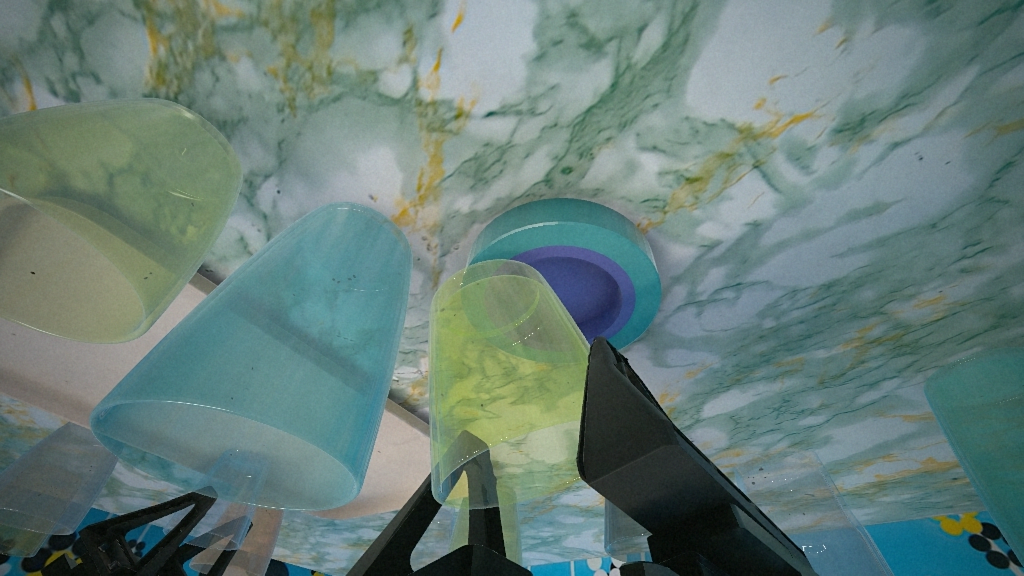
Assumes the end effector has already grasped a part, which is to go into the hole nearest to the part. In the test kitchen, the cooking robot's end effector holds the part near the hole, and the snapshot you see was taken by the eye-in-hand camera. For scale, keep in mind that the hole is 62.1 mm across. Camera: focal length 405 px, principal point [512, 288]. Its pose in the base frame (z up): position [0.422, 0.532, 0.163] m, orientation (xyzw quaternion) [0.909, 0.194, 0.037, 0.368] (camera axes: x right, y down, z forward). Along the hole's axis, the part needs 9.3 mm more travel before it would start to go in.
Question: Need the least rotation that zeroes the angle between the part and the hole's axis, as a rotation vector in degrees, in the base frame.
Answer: [3, -20, 0]
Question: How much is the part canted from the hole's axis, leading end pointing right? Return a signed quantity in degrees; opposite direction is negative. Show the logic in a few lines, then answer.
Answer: Leading end at [488, 300]
50 mm back along its center line: [518, 394]
If it were straight, that would be at [473, 392]
The difference has a component of 44.3 px right
At about 2.58 px/mm, that's 44.3 / 2.58 = 17.2 mm
Its rear end leans asin(17.2 / 50) = 20° that way, so its leading end points left
=> -20
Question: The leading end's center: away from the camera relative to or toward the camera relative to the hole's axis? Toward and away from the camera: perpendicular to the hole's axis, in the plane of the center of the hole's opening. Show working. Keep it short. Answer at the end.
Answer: Leading end at [488, 300], hole at [558, 305]
Gap along the axis ≈ 9.3 mm
Pushed straight in, it lands at [490, 286]
Its miss has a component of 13.3 px toward the camera
Scale that way ≈ 1.45 px/mm
Offset = 13.3 / 1.45 = 9.2 mm
=> toward
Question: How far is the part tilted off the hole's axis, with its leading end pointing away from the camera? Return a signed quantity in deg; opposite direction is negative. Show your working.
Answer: If it were straight, the part would be seen about 46° from end-on
It's seen about 51° from end-on
Its rear end leans 51 - 46 = 5° away from the camera, so its leading end points toward the camera
=> -5
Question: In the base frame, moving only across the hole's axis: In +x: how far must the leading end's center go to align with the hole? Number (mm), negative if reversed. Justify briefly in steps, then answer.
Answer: Move right ≈ 34.0 mm, along [0.94, 0.35, 0.00]
Move away from the camera ≈ 9.2 mm, along [0.35, -0.94, 0.00]
x: 34.0 × 0.94 + 9.2 × 0.35 = 35.2 mm
=> 35.2
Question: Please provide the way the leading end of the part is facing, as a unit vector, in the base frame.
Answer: [-0.35, -0.05, -0.94]
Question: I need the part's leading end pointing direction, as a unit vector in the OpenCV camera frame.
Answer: [-0.27, -0.72, 0.64]
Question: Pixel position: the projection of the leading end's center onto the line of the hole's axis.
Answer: [558, 318]
